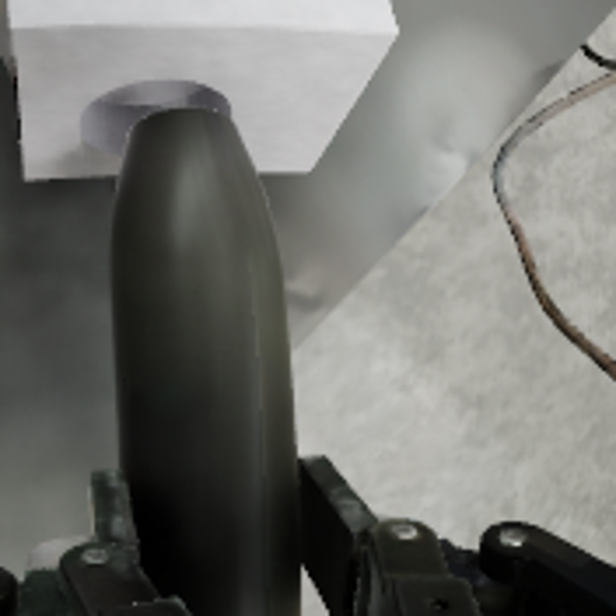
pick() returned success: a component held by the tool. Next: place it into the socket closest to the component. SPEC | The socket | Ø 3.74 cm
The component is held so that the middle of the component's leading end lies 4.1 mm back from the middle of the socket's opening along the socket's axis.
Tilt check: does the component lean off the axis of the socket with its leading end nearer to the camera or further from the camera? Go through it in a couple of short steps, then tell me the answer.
If it were straight, the component would be seen about 61° from end-on
It's seen about 67° from end-on
Its back end leans 67 - 61 = 6° further from the camera, so its leading end points nearer to the camera
Final answer: Nearer

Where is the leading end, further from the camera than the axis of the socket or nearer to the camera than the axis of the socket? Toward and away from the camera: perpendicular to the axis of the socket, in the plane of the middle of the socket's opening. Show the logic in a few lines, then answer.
Leading end at (181, 126), socket at (155, 121)
Gap along the axis ≈ 4.1 mm
Pushed straight in, it lands at (179, 111)
Its miss has a component of 7.6 px nearer to the camera
Scale that way ≈ 2.09 px/mm
Offset = 7.6 / 2.09 = 3.6 mm
Final answer: Nearer

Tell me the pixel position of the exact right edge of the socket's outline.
(233, 113)

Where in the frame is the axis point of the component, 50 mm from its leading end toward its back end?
(200, 339)

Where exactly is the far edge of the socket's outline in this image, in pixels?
(161, 156)

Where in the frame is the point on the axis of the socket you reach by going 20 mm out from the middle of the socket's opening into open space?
(165, 196)

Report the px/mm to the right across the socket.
4.2

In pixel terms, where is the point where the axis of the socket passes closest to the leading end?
(157, 136)

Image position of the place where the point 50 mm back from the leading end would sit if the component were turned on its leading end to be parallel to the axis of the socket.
(208, 333)
